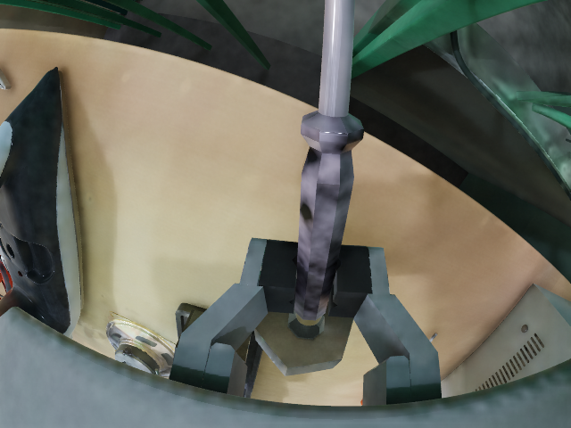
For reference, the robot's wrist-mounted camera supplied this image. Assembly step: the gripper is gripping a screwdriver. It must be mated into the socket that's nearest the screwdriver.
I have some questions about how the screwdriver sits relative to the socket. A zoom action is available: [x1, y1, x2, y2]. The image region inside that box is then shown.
[270, 250, 410, 390]
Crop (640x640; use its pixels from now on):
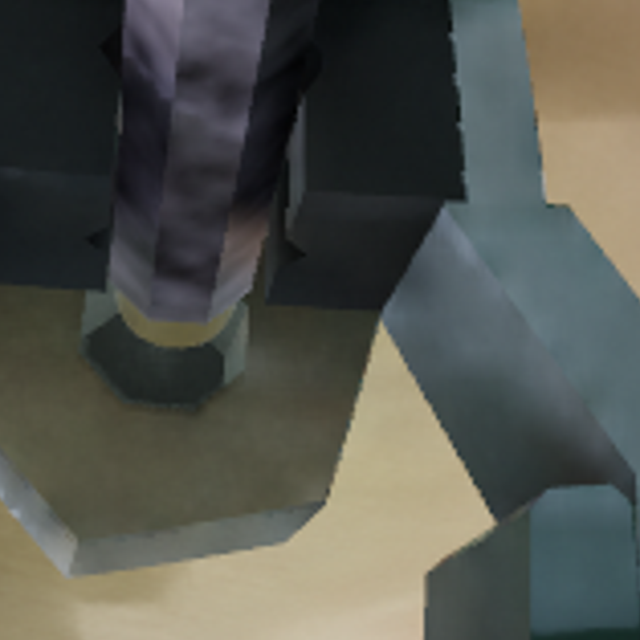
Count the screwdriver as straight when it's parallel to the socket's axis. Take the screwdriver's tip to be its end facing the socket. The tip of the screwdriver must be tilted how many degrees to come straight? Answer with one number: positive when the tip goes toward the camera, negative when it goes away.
-5°
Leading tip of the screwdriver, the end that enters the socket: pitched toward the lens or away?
Toward the lens
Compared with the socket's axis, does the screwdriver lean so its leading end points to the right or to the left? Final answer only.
Right
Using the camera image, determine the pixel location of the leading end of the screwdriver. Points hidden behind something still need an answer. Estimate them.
[175, 300]
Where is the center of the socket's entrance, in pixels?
[165, 330]
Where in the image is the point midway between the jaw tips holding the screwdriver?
[209, 5]
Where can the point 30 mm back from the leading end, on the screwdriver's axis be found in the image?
[209, 75]
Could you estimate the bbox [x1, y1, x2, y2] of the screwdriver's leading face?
[115, 249, 234, 352]
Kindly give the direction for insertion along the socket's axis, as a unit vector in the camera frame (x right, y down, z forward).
[-0.05, 0.71, 0.70]
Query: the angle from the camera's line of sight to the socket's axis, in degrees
23°
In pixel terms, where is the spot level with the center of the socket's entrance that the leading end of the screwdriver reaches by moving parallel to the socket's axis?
[163, 336]
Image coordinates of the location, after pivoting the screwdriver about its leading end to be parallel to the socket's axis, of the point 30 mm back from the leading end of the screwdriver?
[234, 113]
